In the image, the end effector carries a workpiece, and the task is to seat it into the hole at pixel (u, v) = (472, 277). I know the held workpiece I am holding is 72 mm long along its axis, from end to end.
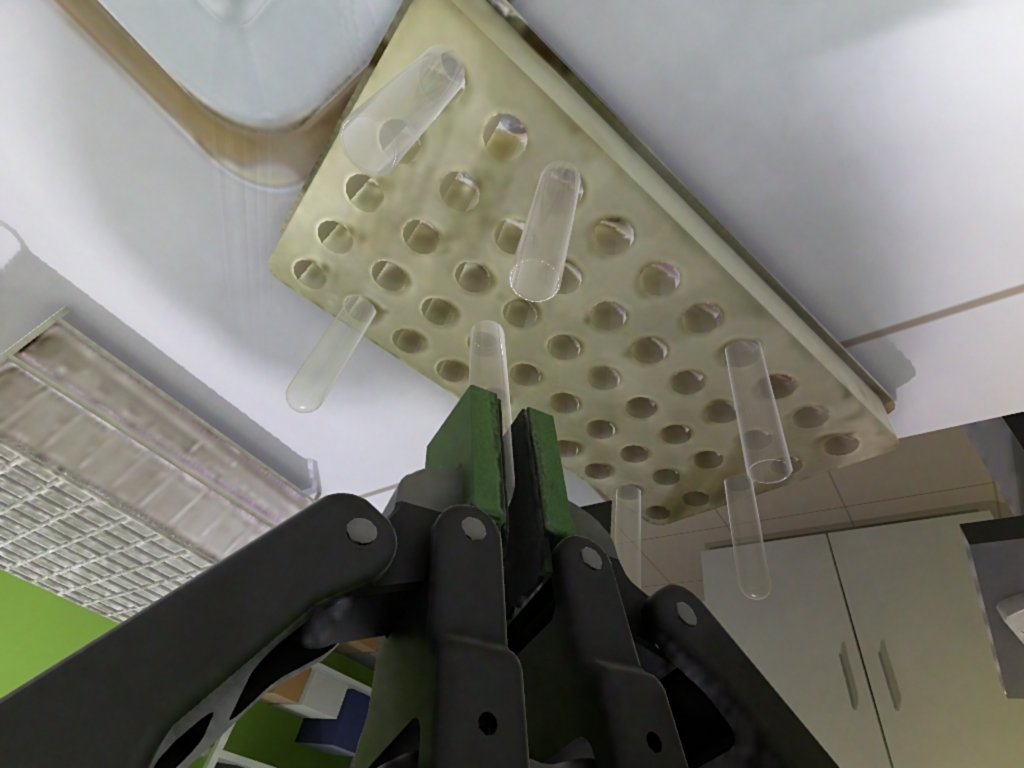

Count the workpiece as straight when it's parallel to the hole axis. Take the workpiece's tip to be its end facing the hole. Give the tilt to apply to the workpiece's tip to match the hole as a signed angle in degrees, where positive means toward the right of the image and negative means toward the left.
+10°
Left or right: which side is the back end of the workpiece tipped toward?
Right
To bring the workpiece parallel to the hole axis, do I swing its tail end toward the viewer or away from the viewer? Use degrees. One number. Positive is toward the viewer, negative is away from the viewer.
-12
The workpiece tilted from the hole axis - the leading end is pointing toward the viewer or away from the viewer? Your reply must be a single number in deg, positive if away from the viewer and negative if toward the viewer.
+12
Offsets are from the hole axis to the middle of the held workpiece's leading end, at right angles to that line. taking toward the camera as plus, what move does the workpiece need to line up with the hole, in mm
+7.7 mm
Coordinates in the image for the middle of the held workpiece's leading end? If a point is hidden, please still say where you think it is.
(487, 334)
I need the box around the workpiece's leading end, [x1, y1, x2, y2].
[469, 319, 504, 348]
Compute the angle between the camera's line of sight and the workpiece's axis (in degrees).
32
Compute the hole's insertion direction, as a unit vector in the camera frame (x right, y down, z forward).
[0.18, -0.70, 0.69]
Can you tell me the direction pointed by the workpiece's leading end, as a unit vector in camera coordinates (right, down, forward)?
[-0.06, -0.60, 0.80]
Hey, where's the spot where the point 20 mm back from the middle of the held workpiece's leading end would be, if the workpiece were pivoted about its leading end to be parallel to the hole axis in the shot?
(473, 375)
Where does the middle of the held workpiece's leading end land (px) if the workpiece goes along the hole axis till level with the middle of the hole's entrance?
(496, 306)
